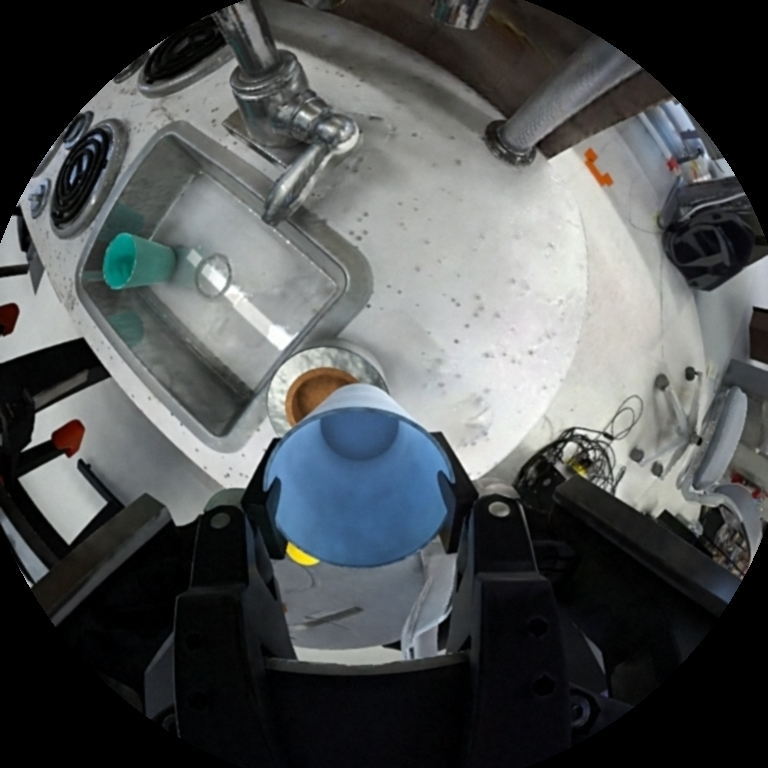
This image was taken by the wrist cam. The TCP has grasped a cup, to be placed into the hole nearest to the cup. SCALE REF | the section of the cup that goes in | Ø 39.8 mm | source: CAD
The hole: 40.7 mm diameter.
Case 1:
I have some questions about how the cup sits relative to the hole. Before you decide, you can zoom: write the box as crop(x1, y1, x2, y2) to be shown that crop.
crop(210, 280, 480, 550)
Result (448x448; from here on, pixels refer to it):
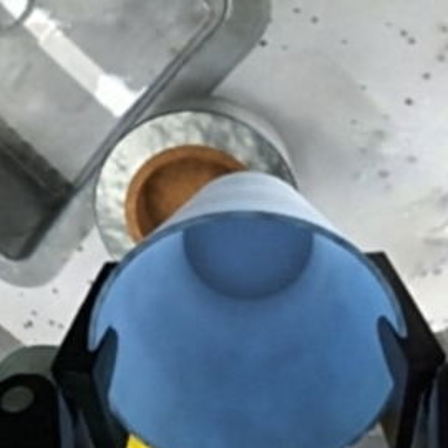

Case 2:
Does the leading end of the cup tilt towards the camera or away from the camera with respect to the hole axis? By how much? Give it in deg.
8 degrees away

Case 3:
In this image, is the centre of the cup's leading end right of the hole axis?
yes

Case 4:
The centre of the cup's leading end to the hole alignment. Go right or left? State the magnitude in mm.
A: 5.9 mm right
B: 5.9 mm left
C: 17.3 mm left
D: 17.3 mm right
C

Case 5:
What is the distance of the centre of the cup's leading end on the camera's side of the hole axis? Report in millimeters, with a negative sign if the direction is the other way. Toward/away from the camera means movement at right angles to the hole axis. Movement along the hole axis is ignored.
+6.8

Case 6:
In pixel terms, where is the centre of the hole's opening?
(194, 215)

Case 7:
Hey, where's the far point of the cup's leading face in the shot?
(236, 298)

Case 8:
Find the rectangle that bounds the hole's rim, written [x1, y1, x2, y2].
[135, 156, 255, 268]

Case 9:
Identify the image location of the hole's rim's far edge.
(186, 268)

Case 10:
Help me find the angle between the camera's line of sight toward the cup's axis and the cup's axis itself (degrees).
17

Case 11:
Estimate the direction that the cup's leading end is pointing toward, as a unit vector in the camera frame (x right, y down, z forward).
[-0.08, -0.16, 0.98]

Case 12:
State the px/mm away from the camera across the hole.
2.8

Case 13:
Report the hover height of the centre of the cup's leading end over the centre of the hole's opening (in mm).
25.2

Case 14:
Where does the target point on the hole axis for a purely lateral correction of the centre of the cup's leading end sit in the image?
(184, 248)

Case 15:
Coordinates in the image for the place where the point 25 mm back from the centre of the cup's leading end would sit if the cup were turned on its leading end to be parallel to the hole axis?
(247, 282)

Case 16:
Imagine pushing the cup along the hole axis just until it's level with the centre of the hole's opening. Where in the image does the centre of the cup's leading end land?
(248, 206)
